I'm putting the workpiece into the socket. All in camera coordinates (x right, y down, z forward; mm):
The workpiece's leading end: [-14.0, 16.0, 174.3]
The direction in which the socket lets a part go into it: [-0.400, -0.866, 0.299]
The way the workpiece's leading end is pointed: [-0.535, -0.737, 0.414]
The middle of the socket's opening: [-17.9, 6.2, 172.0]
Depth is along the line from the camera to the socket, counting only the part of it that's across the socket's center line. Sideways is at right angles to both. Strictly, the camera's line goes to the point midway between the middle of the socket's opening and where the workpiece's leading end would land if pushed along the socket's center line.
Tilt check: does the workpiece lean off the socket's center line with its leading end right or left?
left
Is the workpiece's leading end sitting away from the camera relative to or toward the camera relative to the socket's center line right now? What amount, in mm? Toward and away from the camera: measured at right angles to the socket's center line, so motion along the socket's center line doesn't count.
away, 5.4 mm
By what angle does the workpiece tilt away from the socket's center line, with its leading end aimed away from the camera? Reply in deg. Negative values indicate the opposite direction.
8.6
